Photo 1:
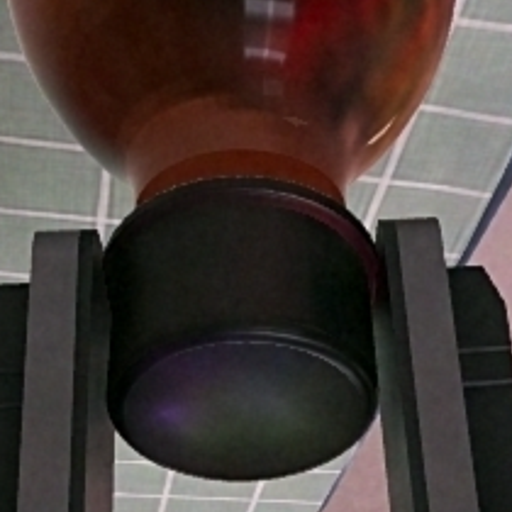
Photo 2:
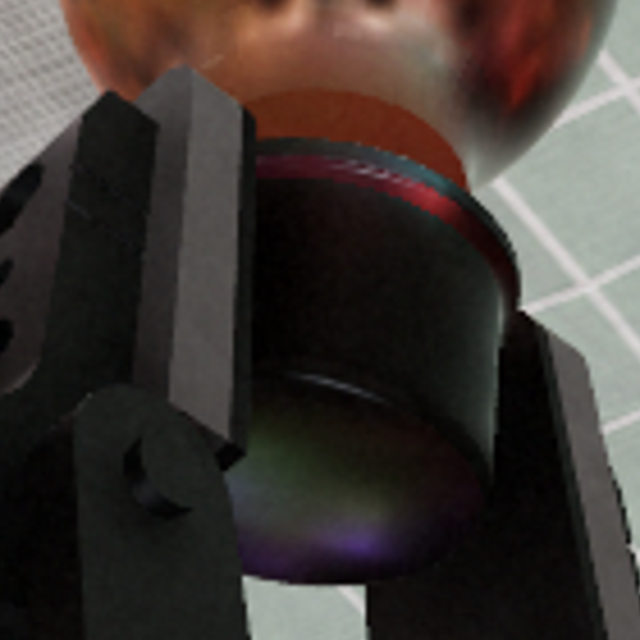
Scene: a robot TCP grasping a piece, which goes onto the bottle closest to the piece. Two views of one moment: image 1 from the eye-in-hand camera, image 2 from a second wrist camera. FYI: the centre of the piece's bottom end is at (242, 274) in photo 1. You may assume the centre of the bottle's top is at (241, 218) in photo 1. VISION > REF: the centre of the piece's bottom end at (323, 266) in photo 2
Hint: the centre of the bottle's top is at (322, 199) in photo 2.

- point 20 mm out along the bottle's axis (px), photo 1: (245, 356)
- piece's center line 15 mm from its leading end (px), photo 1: (243, 373)
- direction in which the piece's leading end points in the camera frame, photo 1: [-0.06, -0.78, 0.62]
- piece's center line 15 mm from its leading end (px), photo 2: (299, 423)
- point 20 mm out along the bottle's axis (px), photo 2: (312, 383)
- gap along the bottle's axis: 8.2 mm
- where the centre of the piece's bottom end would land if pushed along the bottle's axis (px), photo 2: (327, 197)
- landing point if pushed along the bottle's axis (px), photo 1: (241, 220)

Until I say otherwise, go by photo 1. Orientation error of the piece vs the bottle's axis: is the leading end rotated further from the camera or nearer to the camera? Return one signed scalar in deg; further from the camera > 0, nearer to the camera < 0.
7

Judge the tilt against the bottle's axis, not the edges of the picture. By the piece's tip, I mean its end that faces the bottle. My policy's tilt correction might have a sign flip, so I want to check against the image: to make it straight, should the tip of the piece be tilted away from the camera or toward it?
The tip should be tilted toward the camera.
